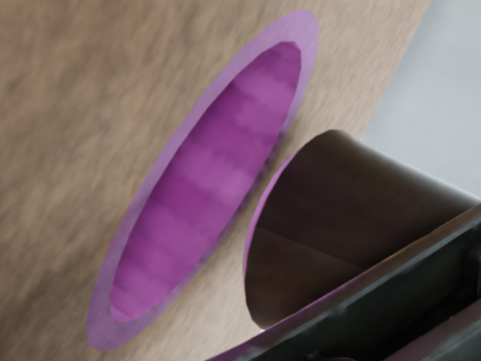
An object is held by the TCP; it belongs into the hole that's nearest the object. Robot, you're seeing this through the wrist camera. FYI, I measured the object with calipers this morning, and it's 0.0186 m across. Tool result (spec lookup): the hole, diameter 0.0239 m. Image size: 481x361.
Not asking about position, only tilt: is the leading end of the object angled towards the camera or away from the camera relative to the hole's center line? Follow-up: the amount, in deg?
18° away
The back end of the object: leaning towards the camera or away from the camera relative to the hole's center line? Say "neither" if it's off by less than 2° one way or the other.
Towards
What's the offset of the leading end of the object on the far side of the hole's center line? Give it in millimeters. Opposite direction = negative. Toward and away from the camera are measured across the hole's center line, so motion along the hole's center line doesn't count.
15.3
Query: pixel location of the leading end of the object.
[288, 223]
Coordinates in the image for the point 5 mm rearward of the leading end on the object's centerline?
[336, 243]
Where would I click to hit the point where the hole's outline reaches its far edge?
[241, 202]
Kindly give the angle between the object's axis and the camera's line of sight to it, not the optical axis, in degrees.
63
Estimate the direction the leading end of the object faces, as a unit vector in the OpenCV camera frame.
[-0.84, -0.32, 0.44]
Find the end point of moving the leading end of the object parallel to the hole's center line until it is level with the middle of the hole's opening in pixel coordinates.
[251, 200]
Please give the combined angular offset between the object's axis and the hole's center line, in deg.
20
